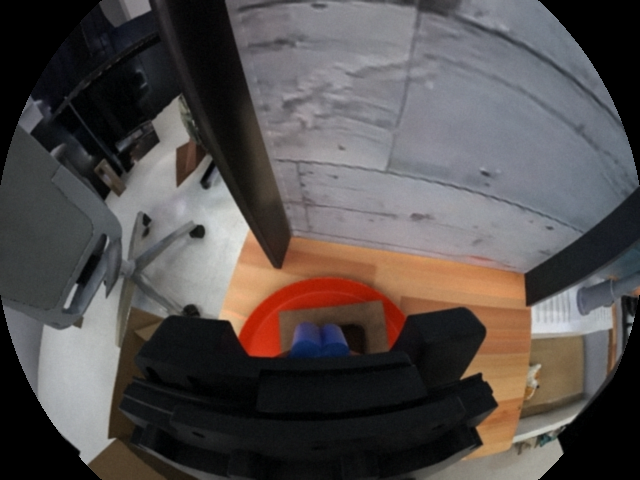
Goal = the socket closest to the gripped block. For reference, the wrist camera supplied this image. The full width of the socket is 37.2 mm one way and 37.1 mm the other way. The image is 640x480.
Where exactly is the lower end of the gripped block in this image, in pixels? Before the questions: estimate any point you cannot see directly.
(317, 344)
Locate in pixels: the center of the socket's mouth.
(344, 345)
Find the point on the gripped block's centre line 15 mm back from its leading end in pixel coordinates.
(318, 352)
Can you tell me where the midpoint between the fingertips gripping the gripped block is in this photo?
(315, 354)
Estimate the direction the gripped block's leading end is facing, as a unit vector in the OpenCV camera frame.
[-0.04, 0.08, 1.00]
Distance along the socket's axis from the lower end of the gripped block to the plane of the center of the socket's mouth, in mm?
Hard to tell when looking along the axis: probably 10 to 31 mm. A look from the side would help.
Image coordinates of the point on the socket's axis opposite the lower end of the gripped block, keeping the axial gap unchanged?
(345, 346)
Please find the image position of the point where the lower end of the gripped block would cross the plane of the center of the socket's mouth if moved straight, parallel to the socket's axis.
(319, 344)
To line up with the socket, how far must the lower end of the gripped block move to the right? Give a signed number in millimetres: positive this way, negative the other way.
+21.6
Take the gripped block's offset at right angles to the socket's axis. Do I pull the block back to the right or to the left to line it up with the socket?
right
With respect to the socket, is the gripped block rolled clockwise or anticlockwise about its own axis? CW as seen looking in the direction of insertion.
Clockwise
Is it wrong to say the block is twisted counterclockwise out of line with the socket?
Yes
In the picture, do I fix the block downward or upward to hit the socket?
Fix it downward in the picture.
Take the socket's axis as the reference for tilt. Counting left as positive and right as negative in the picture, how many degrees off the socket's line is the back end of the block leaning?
-6°
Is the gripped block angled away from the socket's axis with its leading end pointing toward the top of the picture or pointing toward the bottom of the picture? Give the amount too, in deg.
22° up
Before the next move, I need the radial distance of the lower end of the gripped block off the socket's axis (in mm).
21.7
